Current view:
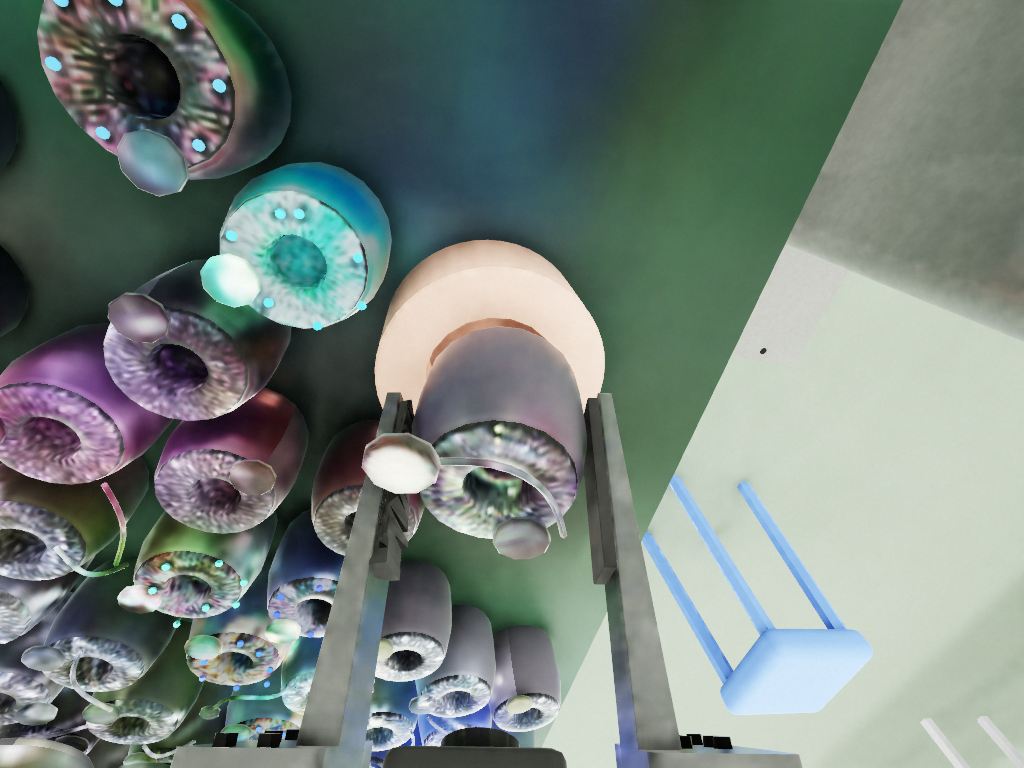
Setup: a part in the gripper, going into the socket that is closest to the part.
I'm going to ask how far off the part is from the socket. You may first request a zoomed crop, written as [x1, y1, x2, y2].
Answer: [320, 200, 700, 580]
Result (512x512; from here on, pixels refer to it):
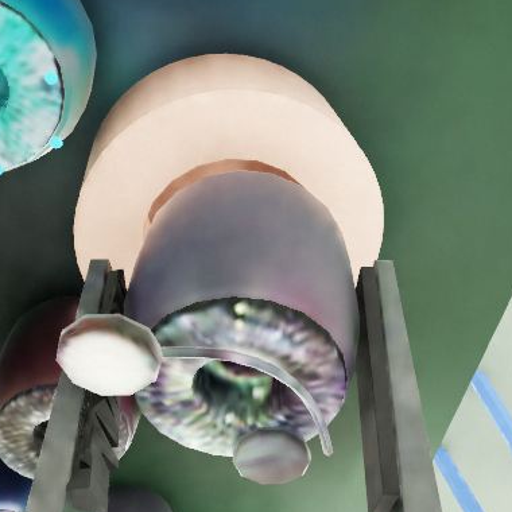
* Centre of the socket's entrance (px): (233, 243)
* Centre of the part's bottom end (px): (245, 252)
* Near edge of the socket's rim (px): (216, 160)
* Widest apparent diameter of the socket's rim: 180 px
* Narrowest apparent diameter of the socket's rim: 155 px
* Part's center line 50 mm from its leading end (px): (238, 403)
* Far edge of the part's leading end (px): (259, 323)
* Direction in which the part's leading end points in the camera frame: [0.01, -0.57, 0.82]
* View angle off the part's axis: 35°
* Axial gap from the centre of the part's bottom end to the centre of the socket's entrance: 21.4 mm
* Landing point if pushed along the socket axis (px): (237, 214)
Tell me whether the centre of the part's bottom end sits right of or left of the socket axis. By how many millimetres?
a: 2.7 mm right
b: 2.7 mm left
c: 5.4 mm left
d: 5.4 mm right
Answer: a
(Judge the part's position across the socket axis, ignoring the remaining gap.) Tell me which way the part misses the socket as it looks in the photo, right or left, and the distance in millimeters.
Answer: Right, 2.7 millimeters
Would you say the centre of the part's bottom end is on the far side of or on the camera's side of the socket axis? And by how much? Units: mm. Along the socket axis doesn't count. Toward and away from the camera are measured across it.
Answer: Camera's side, 9.2 mm
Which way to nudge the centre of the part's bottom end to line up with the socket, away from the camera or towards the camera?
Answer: Away
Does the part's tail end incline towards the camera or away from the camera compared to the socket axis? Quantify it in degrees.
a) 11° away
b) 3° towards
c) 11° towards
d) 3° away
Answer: d
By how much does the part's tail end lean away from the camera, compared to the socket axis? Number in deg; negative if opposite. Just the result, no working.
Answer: 3
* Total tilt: 9°
